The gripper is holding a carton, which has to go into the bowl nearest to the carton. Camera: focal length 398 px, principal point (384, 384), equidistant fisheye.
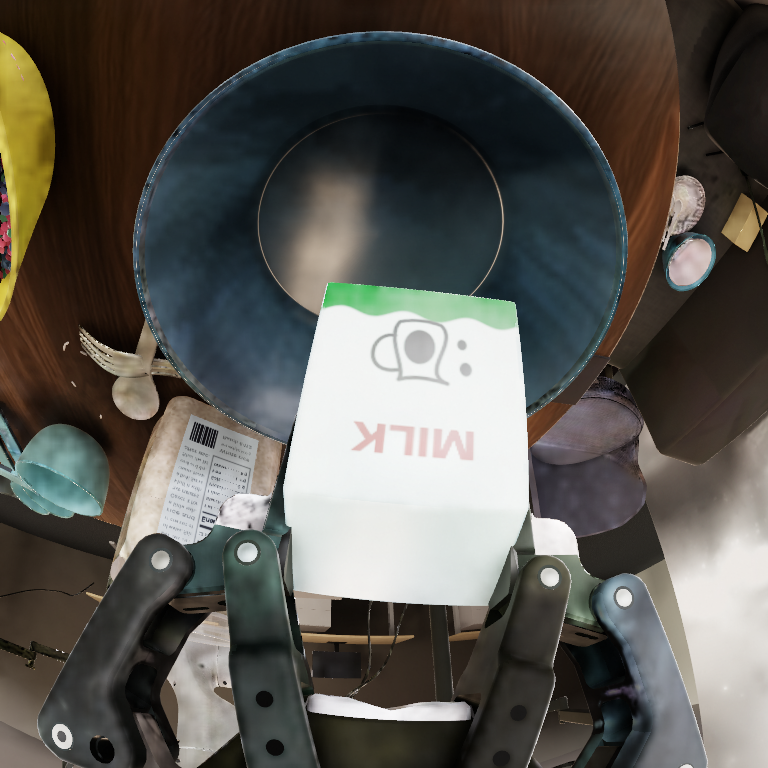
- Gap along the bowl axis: 12 mm
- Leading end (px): (414, 340)
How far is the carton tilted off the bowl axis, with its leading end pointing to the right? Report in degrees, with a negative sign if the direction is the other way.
9
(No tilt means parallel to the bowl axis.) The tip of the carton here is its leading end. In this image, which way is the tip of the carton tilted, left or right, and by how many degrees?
Right, 9 degrees
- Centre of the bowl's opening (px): (384, 316)
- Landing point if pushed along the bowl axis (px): (411, 317)
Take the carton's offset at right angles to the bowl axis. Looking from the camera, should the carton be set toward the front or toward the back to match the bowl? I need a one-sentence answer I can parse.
It should be set toward the front.
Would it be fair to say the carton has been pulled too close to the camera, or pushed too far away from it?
pushed
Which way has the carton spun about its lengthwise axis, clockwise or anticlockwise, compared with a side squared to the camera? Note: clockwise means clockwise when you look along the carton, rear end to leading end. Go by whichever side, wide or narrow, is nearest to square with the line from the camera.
Clockwise
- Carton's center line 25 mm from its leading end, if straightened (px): (422, 402)
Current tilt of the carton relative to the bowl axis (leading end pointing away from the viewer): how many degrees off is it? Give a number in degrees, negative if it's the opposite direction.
-16
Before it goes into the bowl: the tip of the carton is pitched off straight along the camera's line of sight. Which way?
Toward the lens
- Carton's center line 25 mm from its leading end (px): (408, 415)
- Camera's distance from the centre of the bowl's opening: 13.3 cm
